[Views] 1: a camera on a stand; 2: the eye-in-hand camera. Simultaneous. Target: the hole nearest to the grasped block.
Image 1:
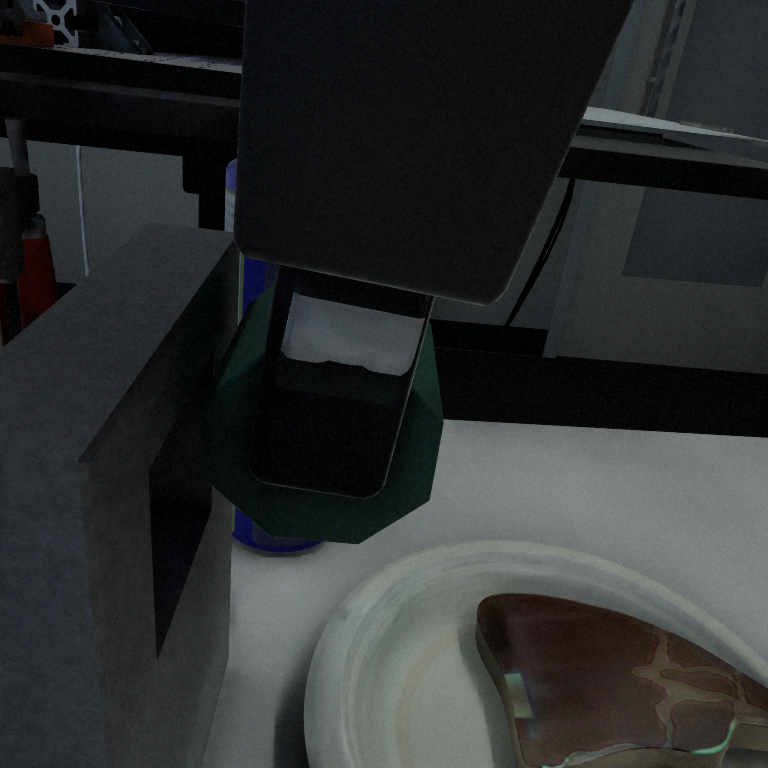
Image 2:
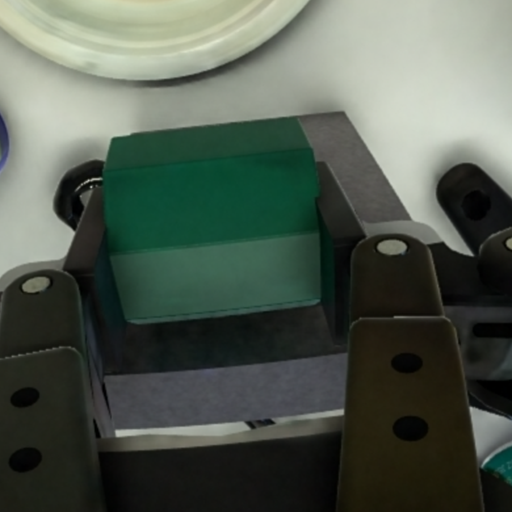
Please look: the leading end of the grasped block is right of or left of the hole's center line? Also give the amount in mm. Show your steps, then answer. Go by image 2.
Leading end at [223, 293], hole at [274, 261]
Gap along the axis ≈ 4.4 mm
Pushed straight in, it lands at [225, 307]
Its miss has a component of 53.5 px left
Scale that way ≈ 4.1 px/mm
Offset = 53.5 / 4.1 = 13.0 mm
=> left, 13.0 mm
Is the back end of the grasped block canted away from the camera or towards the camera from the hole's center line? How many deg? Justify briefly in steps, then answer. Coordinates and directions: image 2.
Leading end at [223, 293]
30 mm back along its center line: [209, 178]
If it were straight, that would be at [209, 177]
The difference has a component of 0.8 px towards the camera
At about 2.28 px/mm, that's 0.8 / 2.28 = 0.4 mm
Its back end leans asin(0.4 / 30) = 1° that way, so its leading end points away from the camera
=> towards, 1°
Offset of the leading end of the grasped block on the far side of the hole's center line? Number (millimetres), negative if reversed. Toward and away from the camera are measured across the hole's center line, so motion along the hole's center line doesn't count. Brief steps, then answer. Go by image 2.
Image 2: leading end at [223, 293], hole at [274, 261]
Image 1: leading end at [228, 382], hole at [186, 494]
Let g be the gap along the axis, d the offset away from image 2's camera, and s the offset to the right in image 2
s ≈ -13.1 mm
In image 2 it looks -6.7 mm out along the axis: 0.81 g + 0.59 d + 0.03 s = -6.7
In image 1 it looks -21.2 mm across the axis (down is positive): 0.8 d + 0.59 s = -21.2
Solving: g = 4.5 mm, d = -16.8 mm
=> -16.8
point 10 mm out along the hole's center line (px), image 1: [242, 500]
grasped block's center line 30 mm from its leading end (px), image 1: [387, 398]
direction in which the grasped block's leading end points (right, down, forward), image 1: [-0.99, -0.10, -0.05]
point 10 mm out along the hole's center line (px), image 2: [273, 228]
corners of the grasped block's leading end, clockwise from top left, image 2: [139, 277], [302, 259], [317, 309], [135, 329]
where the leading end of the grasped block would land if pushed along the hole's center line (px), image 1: [204, 380]
